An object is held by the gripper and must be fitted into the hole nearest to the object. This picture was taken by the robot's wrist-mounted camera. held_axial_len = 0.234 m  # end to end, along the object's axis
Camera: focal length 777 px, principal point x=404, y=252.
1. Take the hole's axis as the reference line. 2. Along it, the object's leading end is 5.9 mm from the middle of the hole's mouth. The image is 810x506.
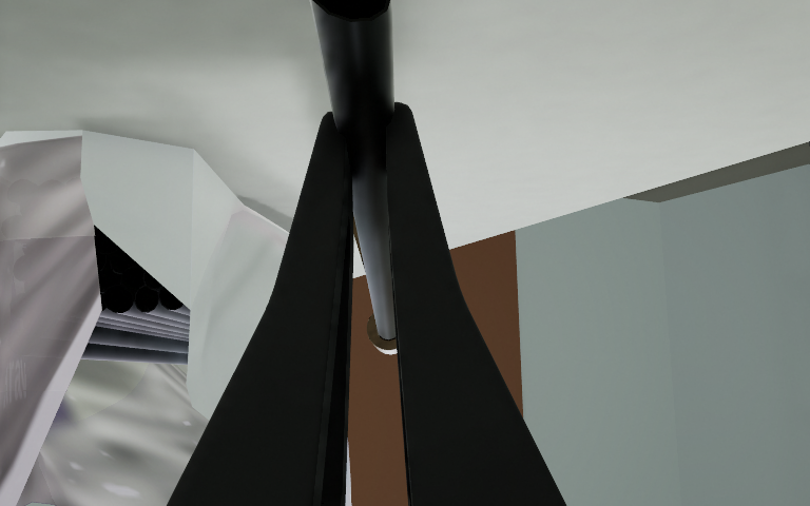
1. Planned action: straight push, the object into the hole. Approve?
No. Swing the object's tail end 5° down in the image, pivoting on its leading end. Then slide it straight in.
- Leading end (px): x=388, y=328
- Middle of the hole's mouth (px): x=388, y=328
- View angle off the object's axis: 9°
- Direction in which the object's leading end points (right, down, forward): [0.00, 0.25, 0.97]
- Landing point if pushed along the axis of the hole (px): x=388, y=329
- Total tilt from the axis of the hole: 5°
